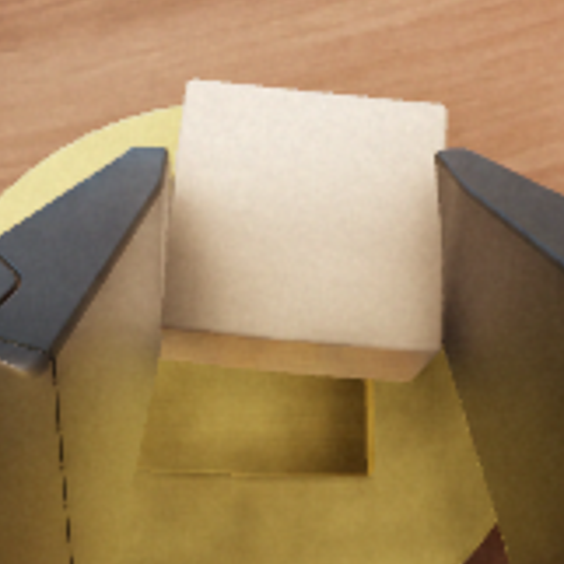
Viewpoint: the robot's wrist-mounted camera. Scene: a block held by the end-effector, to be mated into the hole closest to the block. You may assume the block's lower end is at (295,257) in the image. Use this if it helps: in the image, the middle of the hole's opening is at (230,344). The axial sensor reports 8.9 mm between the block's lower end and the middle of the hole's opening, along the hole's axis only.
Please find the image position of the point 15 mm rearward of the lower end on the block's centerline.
(308,212)
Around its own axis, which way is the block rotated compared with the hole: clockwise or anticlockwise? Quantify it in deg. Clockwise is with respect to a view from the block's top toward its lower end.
clockwise, 4°
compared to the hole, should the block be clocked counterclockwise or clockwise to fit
counterclockwise
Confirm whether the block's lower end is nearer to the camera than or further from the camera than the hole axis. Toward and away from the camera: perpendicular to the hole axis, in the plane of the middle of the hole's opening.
further
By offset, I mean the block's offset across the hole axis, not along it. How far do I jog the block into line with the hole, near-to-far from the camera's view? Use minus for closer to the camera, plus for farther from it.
-7 mm
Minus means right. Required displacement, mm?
8 mm
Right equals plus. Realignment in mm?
-8 mm
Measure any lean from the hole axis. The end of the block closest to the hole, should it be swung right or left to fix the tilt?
It should be swung right.
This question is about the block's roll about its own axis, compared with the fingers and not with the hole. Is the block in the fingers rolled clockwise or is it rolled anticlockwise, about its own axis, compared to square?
clockwise
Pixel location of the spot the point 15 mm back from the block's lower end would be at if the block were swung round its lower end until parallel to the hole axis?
(298,188)
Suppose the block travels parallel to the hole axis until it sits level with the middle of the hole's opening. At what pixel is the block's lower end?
(294,291)
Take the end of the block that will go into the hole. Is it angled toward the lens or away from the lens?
Away from the lens
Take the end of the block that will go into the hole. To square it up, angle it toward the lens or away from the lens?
Toward the lens
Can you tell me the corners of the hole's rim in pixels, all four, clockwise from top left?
(106,223), (368,228), (374,476), (73,465)
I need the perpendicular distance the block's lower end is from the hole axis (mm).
11 mm
